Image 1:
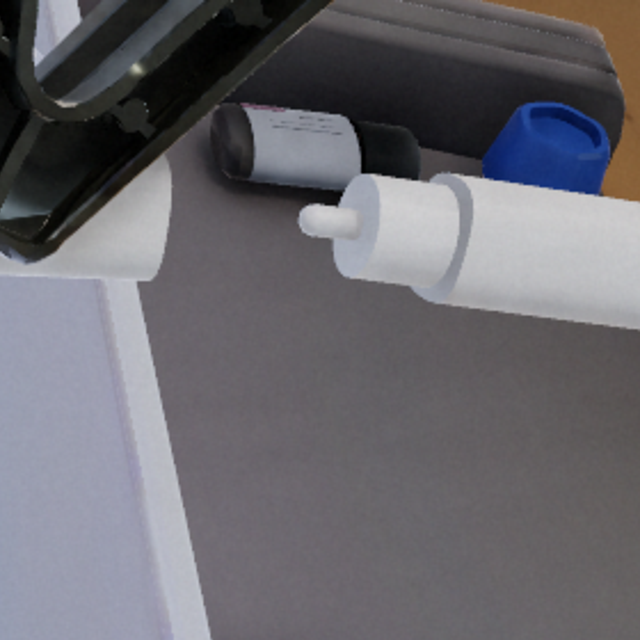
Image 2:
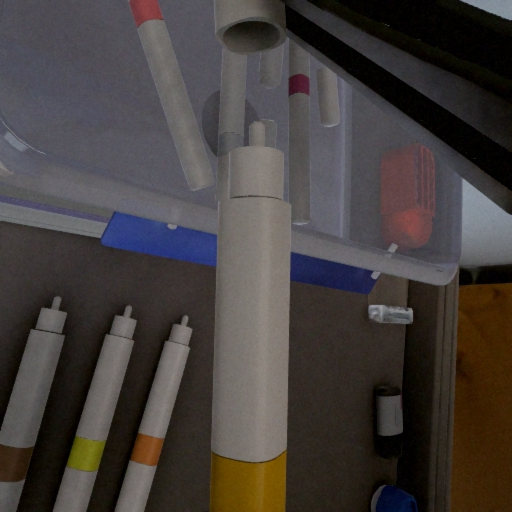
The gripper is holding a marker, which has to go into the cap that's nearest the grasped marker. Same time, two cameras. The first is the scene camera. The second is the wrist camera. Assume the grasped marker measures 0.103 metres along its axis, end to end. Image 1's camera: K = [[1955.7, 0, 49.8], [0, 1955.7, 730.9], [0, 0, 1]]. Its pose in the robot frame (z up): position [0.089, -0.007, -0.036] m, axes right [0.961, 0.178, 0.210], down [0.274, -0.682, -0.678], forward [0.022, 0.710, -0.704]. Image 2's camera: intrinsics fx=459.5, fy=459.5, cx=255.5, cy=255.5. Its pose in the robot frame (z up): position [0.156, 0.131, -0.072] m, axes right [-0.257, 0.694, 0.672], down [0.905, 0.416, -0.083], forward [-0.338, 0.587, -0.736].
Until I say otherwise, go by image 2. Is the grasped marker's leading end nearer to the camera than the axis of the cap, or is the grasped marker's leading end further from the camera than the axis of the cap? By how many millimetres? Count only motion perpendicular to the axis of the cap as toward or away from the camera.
0 mm

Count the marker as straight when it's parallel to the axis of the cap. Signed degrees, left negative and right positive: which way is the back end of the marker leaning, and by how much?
-5°

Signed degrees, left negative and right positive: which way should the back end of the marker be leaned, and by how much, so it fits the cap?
+5°
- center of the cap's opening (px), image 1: (145, 211)
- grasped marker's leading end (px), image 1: (300, 218)
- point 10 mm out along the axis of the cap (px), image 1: (239, 217)
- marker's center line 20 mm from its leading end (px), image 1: (475, 242)
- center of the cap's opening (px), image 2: (251, 37)
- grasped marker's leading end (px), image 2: (257, 121)
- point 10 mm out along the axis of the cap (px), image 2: (254, 88)
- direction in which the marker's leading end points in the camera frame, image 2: [0.02, -1.00, 0.06]
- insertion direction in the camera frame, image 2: [-0.05, -1.00, 0.06]
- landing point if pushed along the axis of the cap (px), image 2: (252, 36)
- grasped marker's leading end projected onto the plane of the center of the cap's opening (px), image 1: (145, 209)

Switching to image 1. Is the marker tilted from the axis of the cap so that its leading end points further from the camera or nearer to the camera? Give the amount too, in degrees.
further, 1 degree
